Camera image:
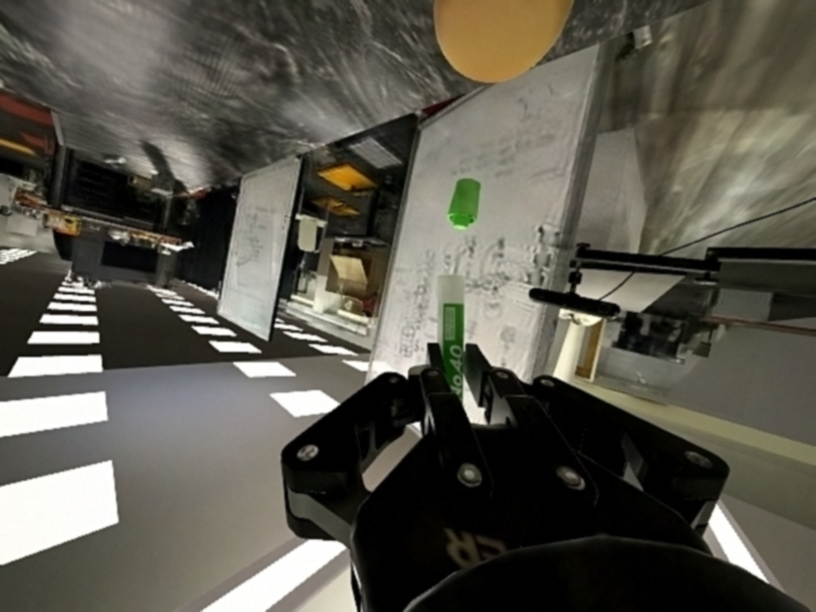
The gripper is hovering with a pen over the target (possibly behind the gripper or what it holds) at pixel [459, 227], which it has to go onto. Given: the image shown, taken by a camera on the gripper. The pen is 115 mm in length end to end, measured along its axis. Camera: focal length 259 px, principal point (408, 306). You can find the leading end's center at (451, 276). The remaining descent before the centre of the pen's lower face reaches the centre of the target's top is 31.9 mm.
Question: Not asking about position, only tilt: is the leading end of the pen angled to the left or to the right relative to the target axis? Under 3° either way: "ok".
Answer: left
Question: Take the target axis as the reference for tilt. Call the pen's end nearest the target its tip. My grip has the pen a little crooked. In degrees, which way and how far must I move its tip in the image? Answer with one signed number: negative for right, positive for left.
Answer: -10°
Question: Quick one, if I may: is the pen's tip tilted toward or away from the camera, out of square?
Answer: Away
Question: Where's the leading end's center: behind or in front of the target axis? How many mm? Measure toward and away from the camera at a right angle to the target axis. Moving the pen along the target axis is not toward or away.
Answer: Unclear from this view: somewhere between 5.0 mm in front and 6.0 mm behind. I'd look again from closer, or from another side.
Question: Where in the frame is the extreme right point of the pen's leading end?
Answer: (465, 276)
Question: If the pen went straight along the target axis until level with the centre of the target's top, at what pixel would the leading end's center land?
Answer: (460, 228)
